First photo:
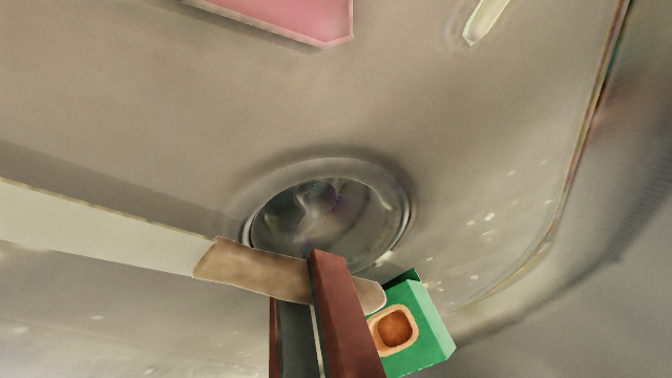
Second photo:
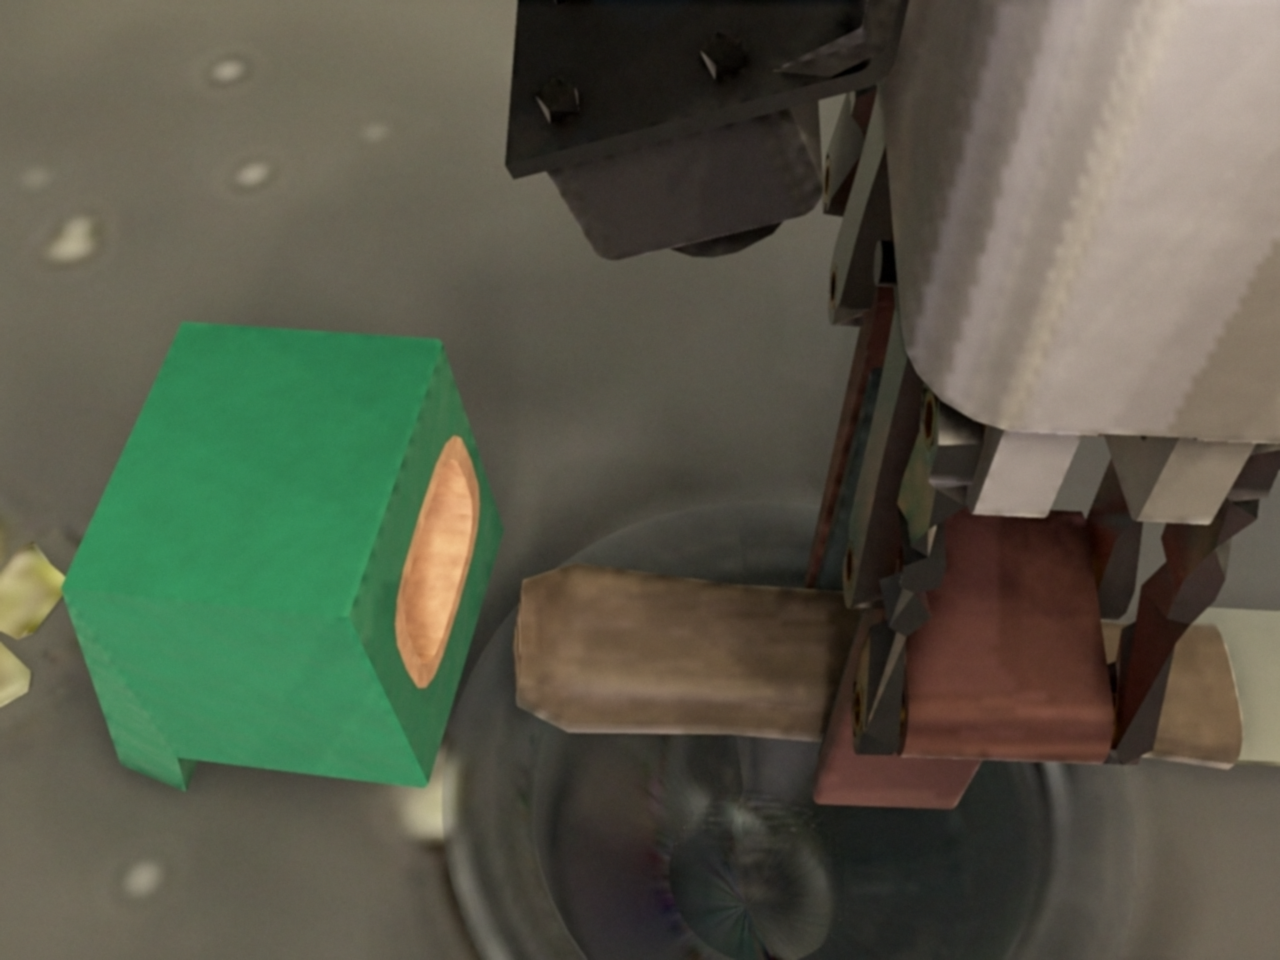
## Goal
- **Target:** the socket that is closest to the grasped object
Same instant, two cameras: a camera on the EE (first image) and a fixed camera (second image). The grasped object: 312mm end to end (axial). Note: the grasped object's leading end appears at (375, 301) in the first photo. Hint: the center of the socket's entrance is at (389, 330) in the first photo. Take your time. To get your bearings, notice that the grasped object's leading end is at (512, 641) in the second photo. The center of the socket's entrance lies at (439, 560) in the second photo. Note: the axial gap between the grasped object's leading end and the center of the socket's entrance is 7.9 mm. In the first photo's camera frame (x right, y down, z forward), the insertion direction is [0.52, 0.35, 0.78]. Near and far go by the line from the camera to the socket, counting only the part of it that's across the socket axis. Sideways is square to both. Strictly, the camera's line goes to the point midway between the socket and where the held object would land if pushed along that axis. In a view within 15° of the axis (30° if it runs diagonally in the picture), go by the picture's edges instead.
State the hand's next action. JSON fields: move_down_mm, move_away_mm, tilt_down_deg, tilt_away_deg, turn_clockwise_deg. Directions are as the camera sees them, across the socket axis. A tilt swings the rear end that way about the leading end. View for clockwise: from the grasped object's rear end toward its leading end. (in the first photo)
{"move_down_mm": 16.9, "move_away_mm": -1.8, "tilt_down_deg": 12, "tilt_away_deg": -14, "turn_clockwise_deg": 0}
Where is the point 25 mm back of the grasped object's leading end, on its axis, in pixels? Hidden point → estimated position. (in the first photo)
(348, 294)
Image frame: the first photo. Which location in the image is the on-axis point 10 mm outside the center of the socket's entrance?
(383, 331)
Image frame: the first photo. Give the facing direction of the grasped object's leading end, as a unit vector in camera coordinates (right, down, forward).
[0.72, 0.42, 0.55]
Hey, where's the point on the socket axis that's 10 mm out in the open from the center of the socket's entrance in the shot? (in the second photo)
(507, 567)
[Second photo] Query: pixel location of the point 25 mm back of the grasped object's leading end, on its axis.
(682, 653)
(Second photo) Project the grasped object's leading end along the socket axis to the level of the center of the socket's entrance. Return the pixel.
(461, 635)
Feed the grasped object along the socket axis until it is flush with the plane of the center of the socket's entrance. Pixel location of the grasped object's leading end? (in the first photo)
(380, 301)
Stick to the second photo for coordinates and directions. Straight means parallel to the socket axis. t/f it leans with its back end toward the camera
false
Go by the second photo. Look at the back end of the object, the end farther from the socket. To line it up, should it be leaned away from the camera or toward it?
Toward it
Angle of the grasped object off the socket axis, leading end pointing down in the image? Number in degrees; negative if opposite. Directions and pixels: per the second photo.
1
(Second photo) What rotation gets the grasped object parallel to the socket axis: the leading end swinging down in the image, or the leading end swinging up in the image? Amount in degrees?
1° up
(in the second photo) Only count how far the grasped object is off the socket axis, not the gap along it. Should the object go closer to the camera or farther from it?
Closer
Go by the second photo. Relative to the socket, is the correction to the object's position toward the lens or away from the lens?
Toward the lens
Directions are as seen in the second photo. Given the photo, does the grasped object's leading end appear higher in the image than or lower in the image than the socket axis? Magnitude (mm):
10 mm lower
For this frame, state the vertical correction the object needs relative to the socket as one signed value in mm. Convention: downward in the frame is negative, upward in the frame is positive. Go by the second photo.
+10 mm
